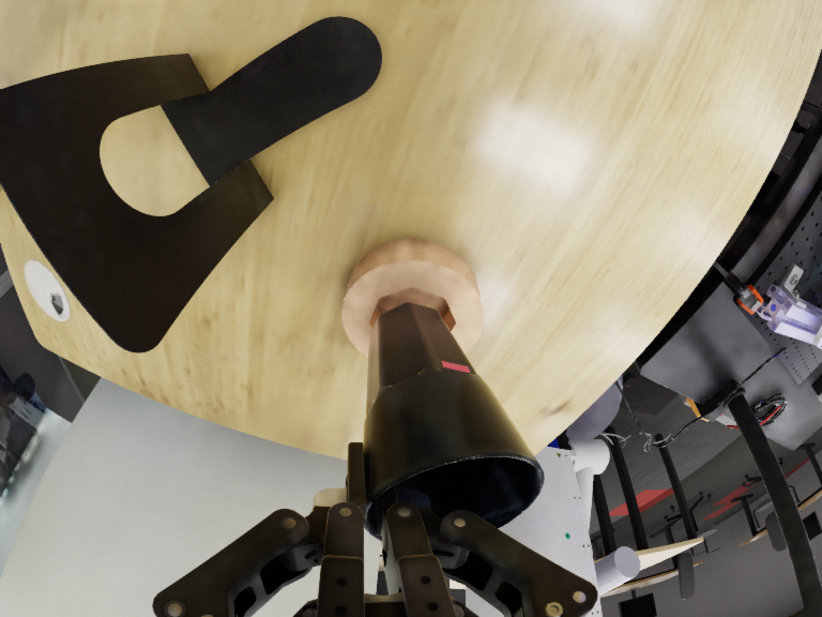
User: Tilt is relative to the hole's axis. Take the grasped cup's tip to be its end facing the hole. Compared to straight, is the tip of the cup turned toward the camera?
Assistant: No
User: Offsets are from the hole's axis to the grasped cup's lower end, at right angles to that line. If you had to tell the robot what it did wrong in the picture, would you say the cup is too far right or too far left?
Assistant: I'd say it's too far left.
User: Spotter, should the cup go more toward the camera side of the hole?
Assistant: Yes
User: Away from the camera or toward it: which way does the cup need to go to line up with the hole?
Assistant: toward
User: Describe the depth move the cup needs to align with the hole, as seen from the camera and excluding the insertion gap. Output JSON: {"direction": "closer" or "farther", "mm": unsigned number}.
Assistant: {"direction": "closer", "mm": 4.7}
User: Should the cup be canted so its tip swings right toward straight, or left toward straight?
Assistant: Right
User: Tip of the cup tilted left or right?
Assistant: Left
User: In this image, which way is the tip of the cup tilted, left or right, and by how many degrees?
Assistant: Left, 10 degrees
